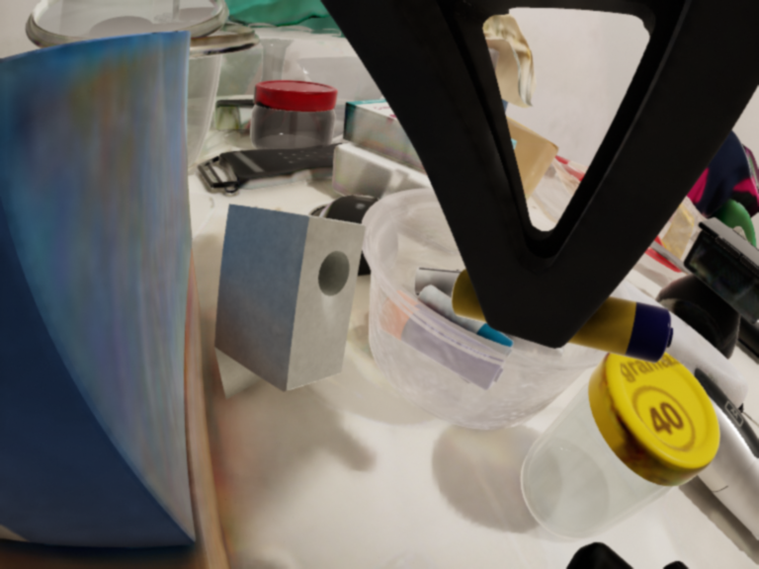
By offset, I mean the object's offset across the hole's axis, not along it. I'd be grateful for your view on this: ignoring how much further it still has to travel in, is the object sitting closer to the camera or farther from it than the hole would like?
farther
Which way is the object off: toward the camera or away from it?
Away from the camera, 5.0 mm.
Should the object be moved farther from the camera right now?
No
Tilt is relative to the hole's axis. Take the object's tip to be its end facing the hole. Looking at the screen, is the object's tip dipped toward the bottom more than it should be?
Yes
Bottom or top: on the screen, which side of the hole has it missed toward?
top
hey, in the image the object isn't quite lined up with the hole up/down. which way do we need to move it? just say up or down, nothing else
down
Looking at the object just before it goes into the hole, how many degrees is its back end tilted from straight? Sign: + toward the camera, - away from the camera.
+2°
